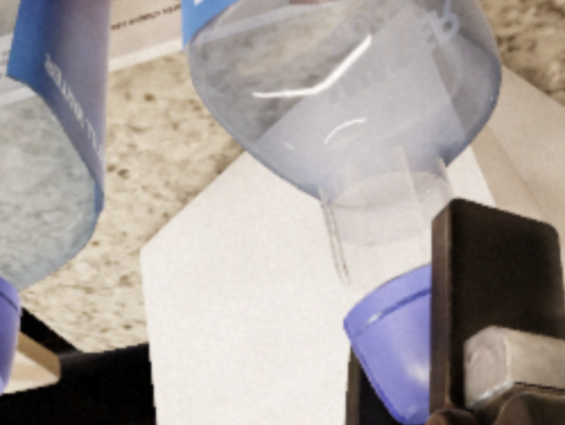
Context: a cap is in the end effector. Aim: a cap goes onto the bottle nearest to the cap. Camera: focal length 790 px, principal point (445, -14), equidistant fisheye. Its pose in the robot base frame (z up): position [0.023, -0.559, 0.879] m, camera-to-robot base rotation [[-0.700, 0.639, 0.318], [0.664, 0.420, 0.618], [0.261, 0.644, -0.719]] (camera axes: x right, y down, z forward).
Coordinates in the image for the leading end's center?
(422, 291)

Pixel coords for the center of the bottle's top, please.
(403, 262)

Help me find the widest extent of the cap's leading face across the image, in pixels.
174

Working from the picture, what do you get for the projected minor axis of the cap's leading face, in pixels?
50

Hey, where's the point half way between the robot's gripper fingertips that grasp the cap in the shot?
(448, 268)

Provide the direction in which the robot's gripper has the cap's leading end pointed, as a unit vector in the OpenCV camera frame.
[-0.40, -0.70, 0.58]

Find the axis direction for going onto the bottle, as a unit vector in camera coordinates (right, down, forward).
[-0.26, -0.64, 0.72]

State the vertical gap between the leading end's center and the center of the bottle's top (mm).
5.8

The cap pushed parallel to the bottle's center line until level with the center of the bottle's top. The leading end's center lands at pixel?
(414, 264)

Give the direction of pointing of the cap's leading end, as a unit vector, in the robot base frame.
[0.02, -0.20, -0.98]

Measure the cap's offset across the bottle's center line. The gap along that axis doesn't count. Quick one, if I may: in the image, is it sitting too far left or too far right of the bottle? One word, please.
right

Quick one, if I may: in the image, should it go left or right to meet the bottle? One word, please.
left

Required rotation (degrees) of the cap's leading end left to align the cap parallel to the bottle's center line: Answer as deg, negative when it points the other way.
-8

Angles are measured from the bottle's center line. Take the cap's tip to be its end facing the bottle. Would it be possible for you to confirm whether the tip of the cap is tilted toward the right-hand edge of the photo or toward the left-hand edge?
It is tilted toward the left-hand edge.

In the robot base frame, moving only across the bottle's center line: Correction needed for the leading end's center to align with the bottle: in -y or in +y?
-y

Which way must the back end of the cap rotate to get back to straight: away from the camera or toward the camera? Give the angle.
Toward the camera, 9°

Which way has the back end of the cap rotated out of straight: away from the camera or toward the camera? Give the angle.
Away from the camera, 9°

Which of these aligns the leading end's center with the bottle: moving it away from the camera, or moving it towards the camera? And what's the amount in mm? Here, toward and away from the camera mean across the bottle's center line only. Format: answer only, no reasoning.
2.0 mm towards

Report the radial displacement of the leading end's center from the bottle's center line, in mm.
2.8
